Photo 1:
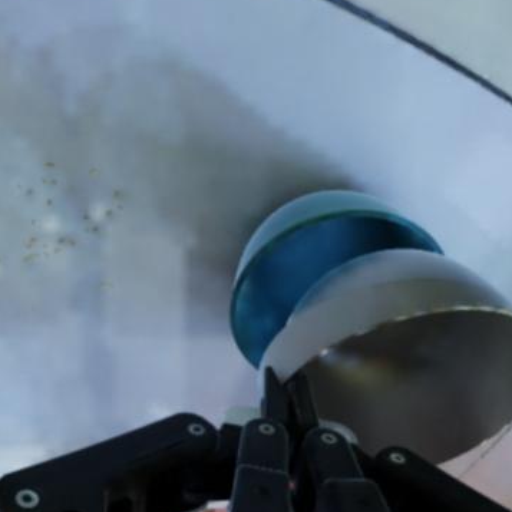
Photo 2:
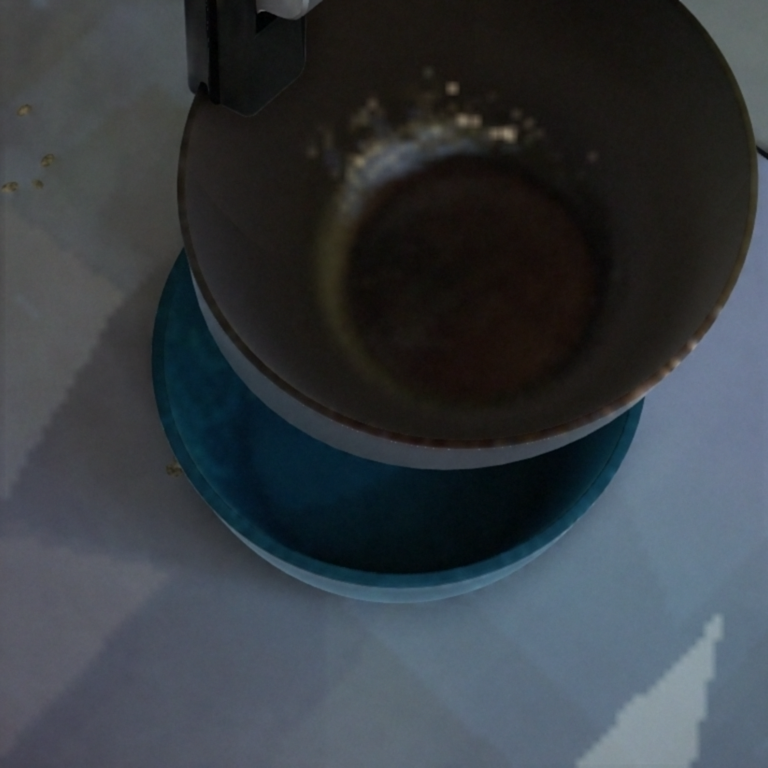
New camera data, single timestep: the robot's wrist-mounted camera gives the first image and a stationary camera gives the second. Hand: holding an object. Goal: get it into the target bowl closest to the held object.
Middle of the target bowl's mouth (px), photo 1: (345, 313)
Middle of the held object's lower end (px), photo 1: (379, 308)
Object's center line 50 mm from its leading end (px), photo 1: (408, 392)
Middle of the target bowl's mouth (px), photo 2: (399, 346)
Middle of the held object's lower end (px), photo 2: (468, 283)
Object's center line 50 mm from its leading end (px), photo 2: (465, 191)
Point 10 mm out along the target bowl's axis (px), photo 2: (400, 329)
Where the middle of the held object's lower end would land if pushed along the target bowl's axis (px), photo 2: (466, 310)
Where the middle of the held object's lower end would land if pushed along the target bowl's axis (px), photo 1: (371, 290)
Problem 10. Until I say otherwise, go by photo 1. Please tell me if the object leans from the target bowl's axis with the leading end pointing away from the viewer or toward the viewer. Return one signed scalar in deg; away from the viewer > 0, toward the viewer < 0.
-4
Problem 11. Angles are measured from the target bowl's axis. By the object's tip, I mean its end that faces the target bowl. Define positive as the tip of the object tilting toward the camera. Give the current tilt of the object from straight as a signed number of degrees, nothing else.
4
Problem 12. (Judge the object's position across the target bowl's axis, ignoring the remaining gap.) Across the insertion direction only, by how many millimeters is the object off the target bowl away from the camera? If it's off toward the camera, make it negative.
-8.5 mm
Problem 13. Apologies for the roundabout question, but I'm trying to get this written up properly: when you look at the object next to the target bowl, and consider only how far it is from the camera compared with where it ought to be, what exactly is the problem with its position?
It's too close to the camera
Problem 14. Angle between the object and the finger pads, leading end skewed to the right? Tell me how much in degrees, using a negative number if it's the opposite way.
-8
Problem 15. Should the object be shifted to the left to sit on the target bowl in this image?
Yes
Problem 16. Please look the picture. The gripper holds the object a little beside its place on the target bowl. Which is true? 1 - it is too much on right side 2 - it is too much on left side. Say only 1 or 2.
1
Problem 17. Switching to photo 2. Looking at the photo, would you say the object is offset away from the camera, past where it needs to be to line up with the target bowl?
Yes
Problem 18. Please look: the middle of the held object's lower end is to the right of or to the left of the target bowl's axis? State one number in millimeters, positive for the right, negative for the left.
15.2
